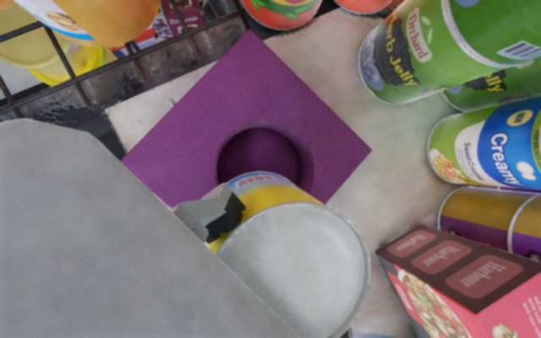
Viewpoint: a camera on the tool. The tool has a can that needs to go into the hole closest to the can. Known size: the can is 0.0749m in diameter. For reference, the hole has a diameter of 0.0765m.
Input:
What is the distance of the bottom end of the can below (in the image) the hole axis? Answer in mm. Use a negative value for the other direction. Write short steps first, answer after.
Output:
Leading end at (258, 223), hole at (265, 170)
Gap along the axis ≈ 13.3 mm
Pushed straight in, it lands at (256, 219)
Its miss has a component of 48.9 px toward the bottom of the picture
Scale that way ≈ 1.33 px/mm
Offset = 48.9 / 1.33 = 36.8 mm
Answer: 36.8
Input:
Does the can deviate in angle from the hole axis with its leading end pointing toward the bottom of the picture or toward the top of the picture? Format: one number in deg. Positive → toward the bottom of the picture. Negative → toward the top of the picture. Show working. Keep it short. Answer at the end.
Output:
Leading end at (258, 223)
50 mm back along its center line: (277, 256)
If it were straight, that would be at (267, 243)
The difference has a component of 14.1 px toward the bottom of the picture
At about 1.89 px/mm, that's 14.1 / 1.89 = 7.5 mm
Its tail end leans asin(7.5 / 50) = 9° that way, so its leading end points toward the top of the picture
Answer: -9
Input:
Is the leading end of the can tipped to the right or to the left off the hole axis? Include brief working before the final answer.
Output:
Leading end at (258, 223)
50 mm back along its center line: (277, 256)
If it were straight, that would be at (267, 243)
The difference has a component of 9.8 px to the right
At about 1.88 px/mm, that's 9.8 / 1.88 = 5.2 mm
Its tail end leans asin(5.2 / 50) = 6° that way, so its leading end points to the left
Answer: Left
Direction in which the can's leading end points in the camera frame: [-0.24, -0.16, 0.96]
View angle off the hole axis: 7°
